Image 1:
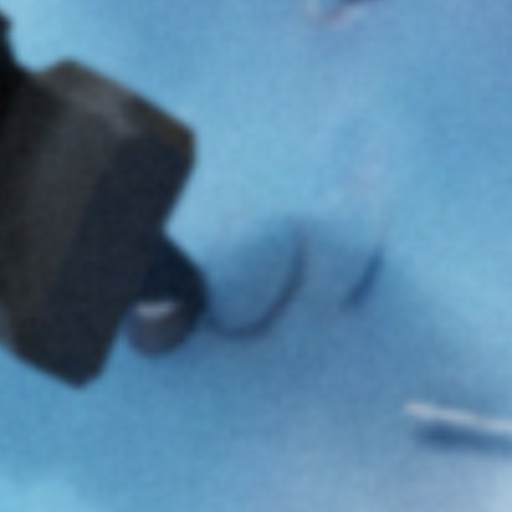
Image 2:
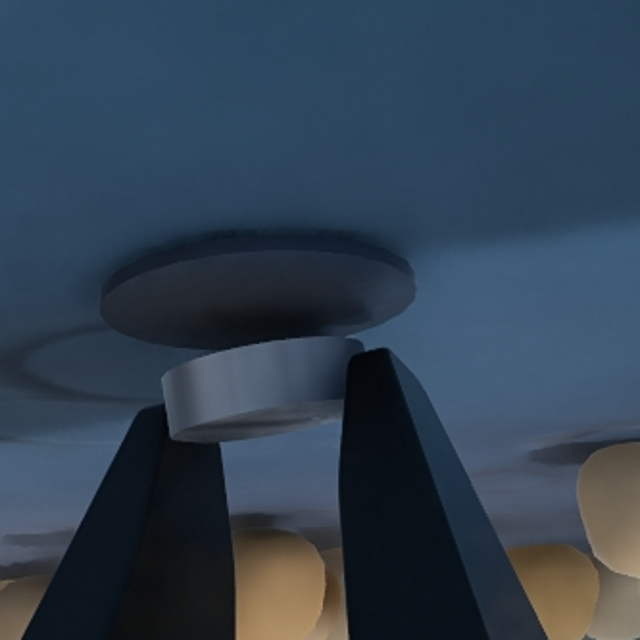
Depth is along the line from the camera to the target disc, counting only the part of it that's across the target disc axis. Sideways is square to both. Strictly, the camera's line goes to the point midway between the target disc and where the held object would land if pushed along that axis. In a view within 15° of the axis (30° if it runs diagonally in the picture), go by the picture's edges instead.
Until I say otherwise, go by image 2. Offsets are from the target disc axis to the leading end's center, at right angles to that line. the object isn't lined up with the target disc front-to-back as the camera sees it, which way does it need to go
forward, toward the camera

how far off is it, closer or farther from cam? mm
farther, 5 mm

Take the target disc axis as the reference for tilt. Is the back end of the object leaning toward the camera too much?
No

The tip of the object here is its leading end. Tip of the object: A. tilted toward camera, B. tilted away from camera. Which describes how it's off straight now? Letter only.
A

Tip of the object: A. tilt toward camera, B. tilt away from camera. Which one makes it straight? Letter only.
B

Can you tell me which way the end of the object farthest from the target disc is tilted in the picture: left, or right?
Right

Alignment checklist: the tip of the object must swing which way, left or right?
right

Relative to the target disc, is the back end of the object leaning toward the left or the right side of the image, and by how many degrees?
Toward the right side, 6 degrees
